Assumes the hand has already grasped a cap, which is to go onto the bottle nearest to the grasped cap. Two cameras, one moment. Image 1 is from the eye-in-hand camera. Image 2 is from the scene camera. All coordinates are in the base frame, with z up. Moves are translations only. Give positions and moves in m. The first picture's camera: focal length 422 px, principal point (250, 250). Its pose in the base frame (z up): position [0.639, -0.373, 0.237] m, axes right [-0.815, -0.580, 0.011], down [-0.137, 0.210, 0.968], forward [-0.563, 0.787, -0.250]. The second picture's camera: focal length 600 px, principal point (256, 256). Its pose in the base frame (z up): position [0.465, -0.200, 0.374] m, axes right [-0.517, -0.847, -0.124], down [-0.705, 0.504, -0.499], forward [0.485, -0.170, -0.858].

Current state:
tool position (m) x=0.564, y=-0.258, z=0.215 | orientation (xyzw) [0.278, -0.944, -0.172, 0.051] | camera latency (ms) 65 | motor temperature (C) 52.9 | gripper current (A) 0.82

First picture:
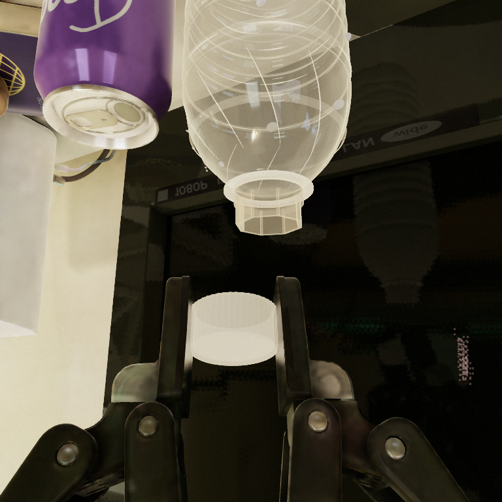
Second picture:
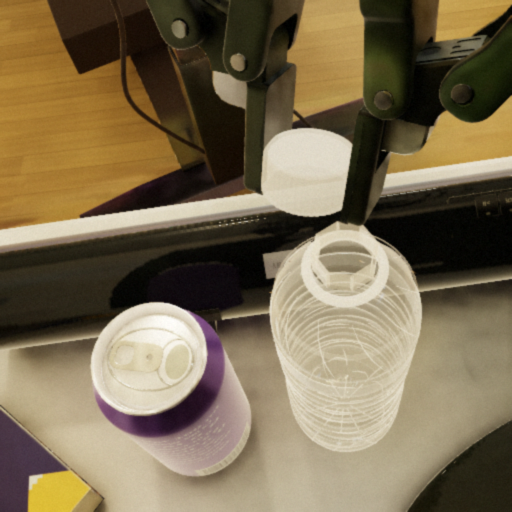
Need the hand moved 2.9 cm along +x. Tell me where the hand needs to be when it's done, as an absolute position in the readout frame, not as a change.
x=0.593, y=-0.258, z=0.215
